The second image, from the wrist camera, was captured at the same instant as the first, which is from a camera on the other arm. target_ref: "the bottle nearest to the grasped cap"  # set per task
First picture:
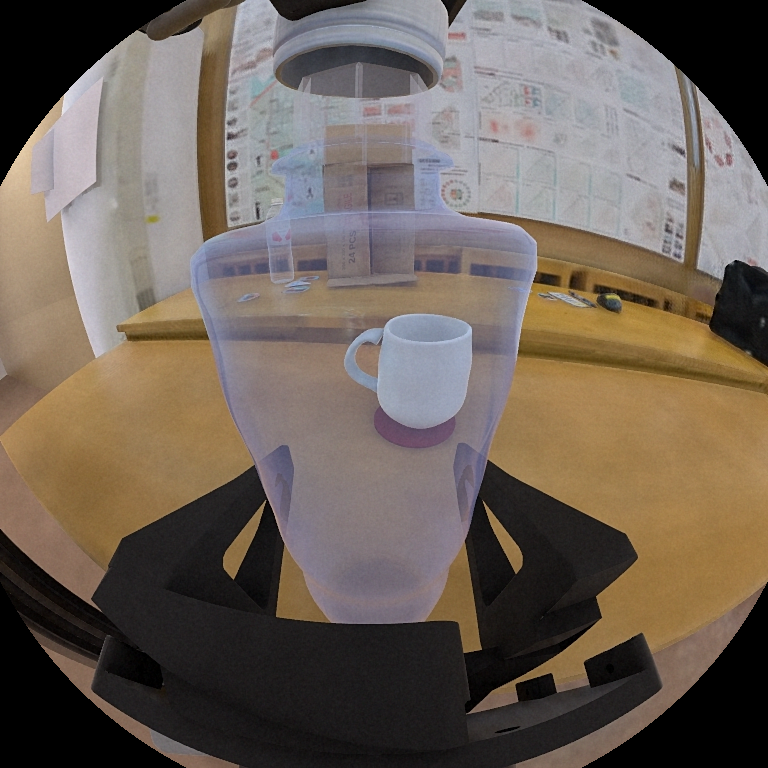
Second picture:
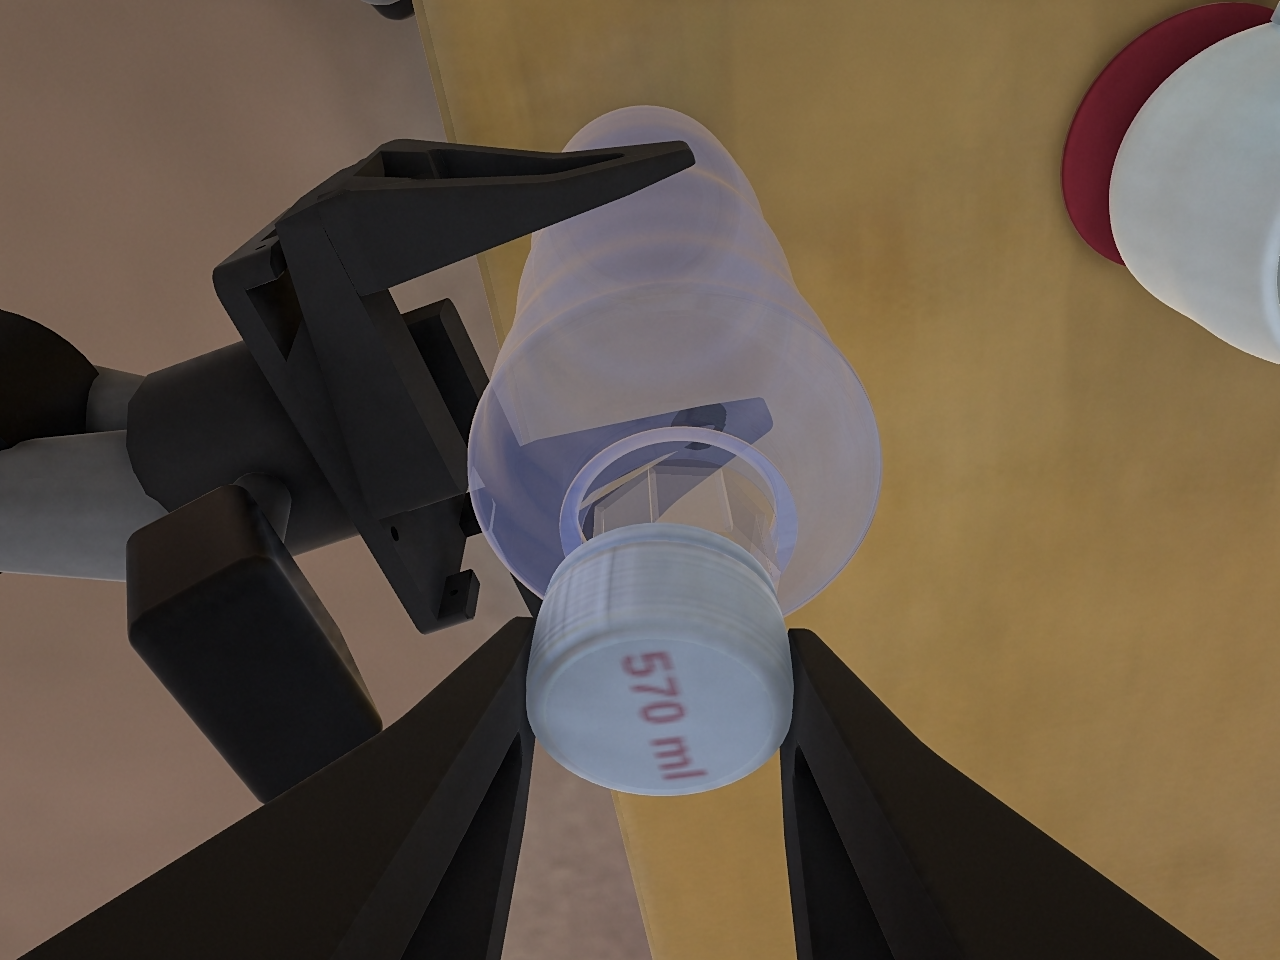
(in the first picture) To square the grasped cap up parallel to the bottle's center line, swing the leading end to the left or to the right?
Right
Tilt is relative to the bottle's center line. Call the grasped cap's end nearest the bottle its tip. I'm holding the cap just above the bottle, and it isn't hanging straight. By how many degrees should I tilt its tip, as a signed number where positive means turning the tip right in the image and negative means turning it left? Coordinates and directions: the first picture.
4°
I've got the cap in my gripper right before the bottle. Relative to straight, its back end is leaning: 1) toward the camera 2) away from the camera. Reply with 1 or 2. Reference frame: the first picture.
1
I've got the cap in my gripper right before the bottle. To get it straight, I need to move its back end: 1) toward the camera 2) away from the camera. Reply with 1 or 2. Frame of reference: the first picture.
2
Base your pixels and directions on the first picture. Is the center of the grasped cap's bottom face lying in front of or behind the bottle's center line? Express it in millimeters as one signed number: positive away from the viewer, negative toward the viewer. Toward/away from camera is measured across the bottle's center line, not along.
-3.1
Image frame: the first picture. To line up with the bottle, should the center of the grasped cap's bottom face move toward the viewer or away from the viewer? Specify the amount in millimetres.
3.1 mm away
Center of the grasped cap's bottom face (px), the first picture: (356, 76)
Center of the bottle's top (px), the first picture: (362, 92)
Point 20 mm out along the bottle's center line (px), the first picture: (363, 24)
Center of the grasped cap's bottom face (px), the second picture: (661, 612)
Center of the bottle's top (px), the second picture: (684, 599)
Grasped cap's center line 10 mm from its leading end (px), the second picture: (659, 666)
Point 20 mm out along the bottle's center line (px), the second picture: (694, 702)
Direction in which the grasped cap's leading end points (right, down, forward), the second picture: [0.04, -0.58, 0.82]
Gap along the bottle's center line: 2.6 mm
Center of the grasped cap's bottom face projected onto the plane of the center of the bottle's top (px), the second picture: (660, 600)
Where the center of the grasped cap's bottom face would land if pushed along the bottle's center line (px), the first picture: (356, 86)
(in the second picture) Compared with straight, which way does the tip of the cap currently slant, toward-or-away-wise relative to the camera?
Toward the camera
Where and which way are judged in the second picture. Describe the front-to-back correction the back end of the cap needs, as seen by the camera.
Leaning toward the camera
